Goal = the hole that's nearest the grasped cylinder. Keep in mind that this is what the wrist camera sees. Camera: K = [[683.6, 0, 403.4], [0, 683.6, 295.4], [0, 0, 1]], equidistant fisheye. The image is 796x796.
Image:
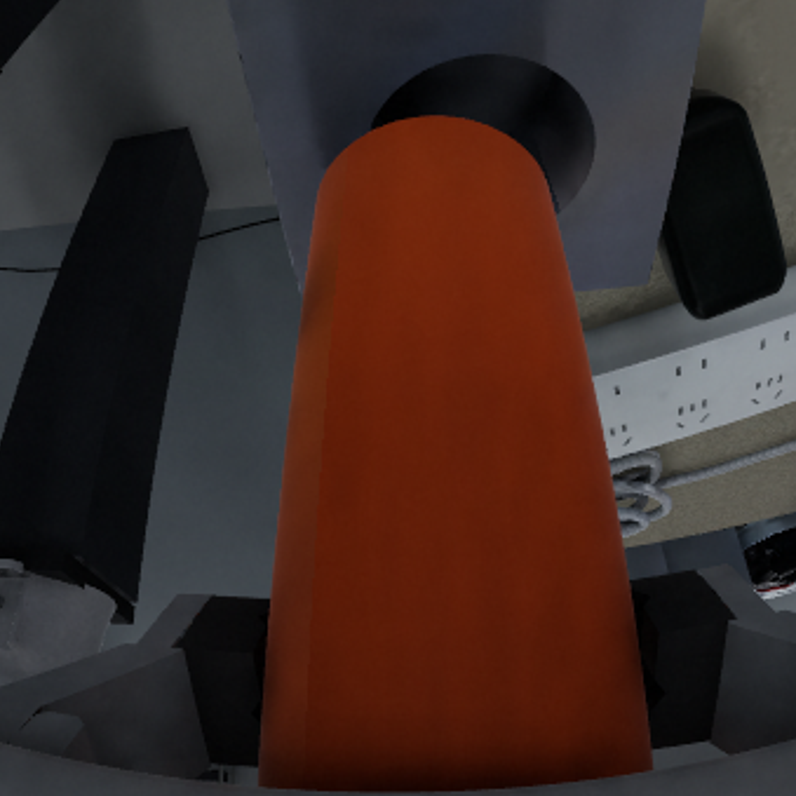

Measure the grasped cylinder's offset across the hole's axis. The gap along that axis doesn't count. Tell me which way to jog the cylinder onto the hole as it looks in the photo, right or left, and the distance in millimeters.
Right, 12 millimeters
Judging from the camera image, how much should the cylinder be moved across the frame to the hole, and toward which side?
12 mm toward the right
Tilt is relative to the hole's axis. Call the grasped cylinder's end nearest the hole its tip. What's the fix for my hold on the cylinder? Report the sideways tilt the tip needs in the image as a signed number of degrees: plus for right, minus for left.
-3.8°
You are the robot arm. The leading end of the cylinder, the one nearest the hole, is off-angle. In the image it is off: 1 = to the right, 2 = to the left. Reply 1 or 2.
1
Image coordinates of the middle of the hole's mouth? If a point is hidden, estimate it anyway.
(481, 158)
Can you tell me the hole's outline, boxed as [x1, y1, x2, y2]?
[365, 54, 595, 244]
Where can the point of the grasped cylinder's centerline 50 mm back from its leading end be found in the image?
(444, 439)
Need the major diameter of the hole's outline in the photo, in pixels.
234 px
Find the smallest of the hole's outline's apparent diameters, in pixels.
189 px
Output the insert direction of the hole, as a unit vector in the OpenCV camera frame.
[-0.07, -0.72, 0.69]
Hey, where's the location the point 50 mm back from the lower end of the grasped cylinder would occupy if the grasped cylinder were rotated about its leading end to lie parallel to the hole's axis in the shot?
(466, 435)
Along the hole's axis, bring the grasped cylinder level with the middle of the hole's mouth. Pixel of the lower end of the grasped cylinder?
(426, 167)
